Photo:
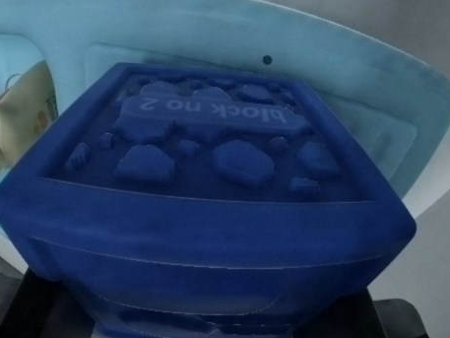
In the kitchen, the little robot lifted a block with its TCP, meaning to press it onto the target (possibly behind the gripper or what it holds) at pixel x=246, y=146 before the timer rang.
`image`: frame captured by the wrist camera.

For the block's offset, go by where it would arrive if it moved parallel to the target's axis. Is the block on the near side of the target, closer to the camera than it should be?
Yes
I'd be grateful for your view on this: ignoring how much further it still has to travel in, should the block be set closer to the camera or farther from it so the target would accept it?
farther
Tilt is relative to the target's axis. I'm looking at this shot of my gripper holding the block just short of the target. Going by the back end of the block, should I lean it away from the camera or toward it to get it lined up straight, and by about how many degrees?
Away from the camera, 2.1°
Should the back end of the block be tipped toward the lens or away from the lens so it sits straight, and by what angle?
Away from the lens, 2.1°
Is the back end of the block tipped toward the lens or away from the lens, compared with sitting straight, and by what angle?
Toward the lens, 2.1°
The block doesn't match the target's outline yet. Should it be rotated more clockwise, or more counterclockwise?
It should be rotated more clockwise.
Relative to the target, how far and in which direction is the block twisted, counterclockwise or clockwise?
It's twisted 3.9° counterclockwise.
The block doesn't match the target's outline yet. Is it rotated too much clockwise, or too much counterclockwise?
It's rotated too much counterclockwise.
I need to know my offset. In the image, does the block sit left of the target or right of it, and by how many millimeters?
Left of it, 14 mm
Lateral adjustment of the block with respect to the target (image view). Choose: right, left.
Right
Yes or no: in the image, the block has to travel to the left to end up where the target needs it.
No
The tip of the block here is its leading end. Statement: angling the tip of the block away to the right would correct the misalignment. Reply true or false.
true
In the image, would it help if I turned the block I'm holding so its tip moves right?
Yes
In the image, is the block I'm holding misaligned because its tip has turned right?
No
